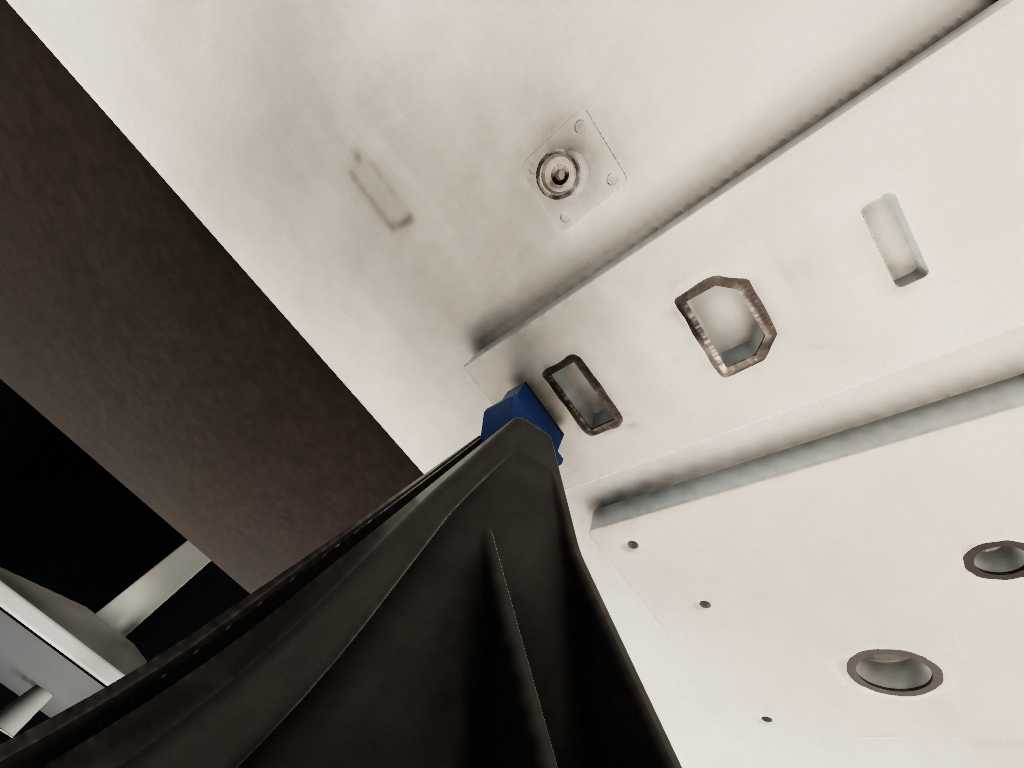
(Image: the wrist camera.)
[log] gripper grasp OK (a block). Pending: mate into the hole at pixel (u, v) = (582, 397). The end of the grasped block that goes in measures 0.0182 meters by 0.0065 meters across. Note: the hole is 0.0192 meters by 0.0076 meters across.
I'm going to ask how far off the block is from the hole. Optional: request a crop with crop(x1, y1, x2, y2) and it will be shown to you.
crop(440, 270, 680, 510)
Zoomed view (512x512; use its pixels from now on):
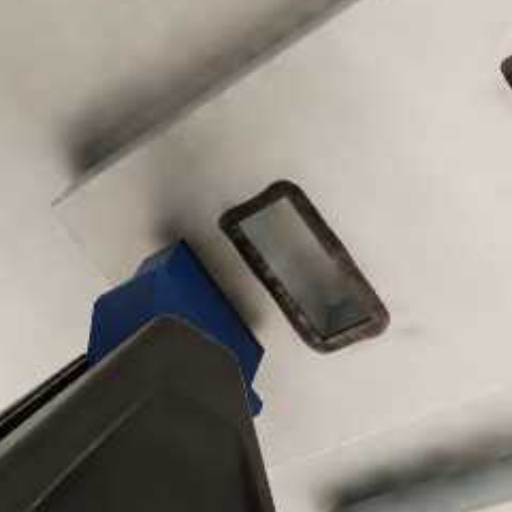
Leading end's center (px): (204, 304)
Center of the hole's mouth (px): (304, 271)
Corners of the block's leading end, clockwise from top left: (144, 259), (183, 237), (265, 350), (224, 368)
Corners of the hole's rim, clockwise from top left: (235, 224), (286, 195), (374, 318), (321, 341)
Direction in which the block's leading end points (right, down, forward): [0.32, -0.45, 0.83]
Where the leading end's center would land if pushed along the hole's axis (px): (209, 294)
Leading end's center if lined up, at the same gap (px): (301, 281)
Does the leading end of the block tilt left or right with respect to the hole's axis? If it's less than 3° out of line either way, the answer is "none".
none
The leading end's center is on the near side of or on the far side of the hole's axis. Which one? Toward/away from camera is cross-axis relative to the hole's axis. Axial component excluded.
Far side
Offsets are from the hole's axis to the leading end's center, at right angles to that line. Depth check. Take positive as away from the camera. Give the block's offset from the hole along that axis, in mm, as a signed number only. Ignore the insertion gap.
+9
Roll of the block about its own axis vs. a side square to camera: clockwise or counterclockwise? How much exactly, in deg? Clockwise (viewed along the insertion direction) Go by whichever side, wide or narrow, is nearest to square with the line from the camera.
31° clockwise
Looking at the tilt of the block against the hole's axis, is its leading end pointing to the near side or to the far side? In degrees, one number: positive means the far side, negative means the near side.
0
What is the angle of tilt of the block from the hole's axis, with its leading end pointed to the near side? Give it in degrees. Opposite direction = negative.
0
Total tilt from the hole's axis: 1°
